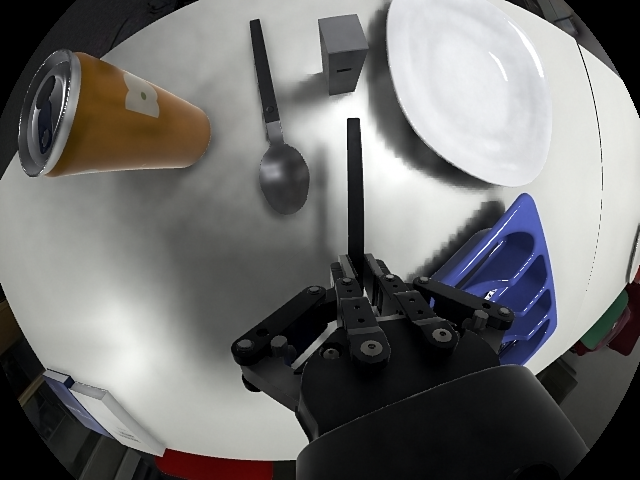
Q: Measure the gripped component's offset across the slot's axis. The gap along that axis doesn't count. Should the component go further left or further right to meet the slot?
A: right
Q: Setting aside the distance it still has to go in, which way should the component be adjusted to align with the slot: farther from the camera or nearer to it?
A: Nearer
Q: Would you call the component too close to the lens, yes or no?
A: No
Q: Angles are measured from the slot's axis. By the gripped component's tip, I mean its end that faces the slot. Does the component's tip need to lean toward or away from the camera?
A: It needs to lean toward the camera.
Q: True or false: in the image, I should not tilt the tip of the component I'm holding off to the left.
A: False
